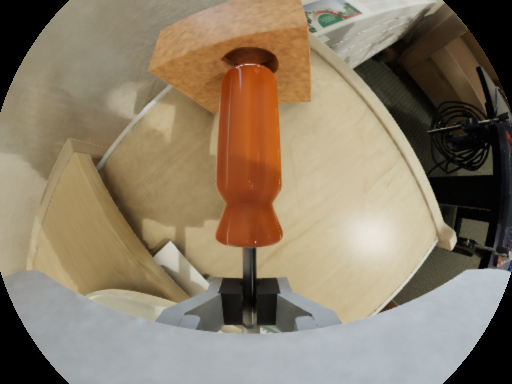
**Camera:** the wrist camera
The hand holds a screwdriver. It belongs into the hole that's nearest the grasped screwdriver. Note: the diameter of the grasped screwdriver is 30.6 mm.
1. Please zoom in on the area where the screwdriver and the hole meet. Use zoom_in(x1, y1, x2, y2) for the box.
zoom_in(90, 0, 390, 300)
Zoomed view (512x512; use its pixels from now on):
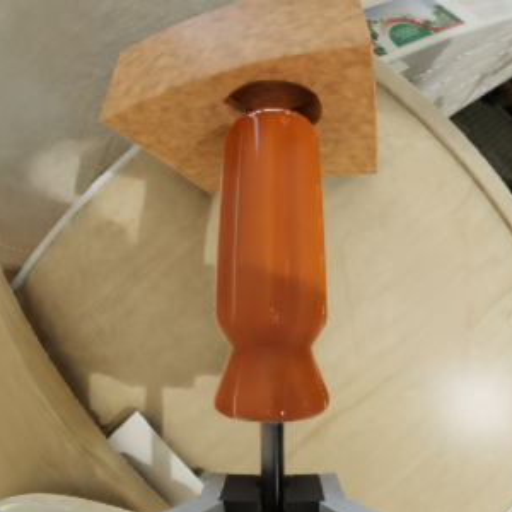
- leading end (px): (271, 132)
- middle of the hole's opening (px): (271, 111)
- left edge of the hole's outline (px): (221, 114)
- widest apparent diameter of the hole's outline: 101 px
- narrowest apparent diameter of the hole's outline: 58 px
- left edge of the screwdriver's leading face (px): (231, 133)
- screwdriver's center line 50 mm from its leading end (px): (271, 273)
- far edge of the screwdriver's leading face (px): (271, 155)
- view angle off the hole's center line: 52°
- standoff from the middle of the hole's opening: 4 mm
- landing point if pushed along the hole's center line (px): (271, 122)
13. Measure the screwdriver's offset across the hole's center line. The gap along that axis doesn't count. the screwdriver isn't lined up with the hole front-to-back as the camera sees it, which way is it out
back, away from the camera
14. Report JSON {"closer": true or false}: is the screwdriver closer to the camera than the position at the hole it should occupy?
{"closer": false}
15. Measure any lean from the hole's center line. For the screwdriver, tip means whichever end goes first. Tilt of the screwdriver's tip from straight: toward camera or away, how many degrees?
Away, 8°
